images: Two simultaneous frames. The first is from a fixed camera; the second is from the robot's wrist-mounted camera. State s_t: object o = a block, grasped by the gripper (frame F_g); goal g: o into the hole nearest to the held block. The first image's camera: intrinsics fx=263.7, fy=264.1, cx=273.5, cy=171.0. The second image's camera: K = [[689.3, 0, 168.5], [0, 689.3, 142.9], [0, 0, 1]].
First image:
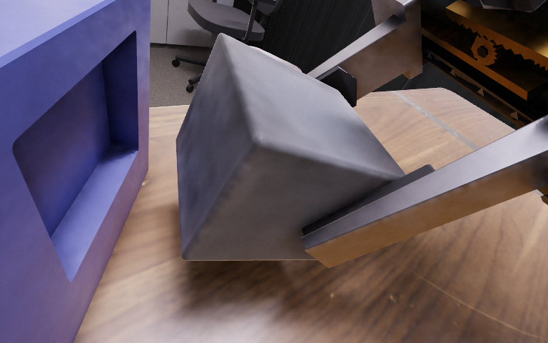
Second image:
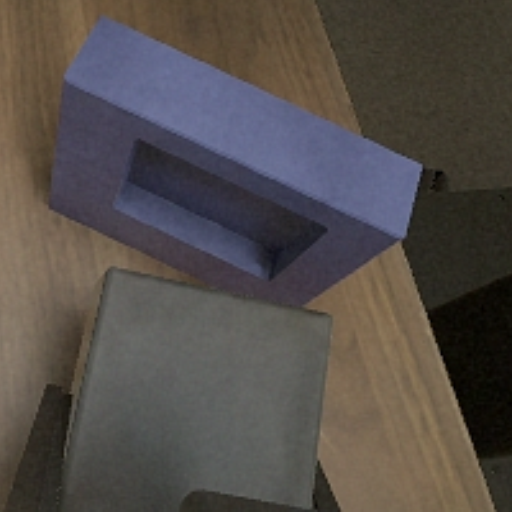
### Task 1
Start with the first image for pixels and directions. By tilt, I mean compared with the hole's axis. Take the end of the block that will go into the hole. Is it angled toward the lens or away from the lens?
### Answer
Toward the lens

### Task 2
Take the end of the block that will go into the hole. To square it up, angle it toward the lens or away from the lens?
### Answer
Away from the lens

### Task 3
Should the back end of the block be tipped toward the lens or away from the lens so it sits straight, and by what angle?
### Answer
Toward the lens, 18°

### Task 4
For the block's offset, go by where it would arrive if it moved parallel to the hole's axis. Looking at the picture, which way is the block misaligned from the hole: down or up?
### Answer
Up

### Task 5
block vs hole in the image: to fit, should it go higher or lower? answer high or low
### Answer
low
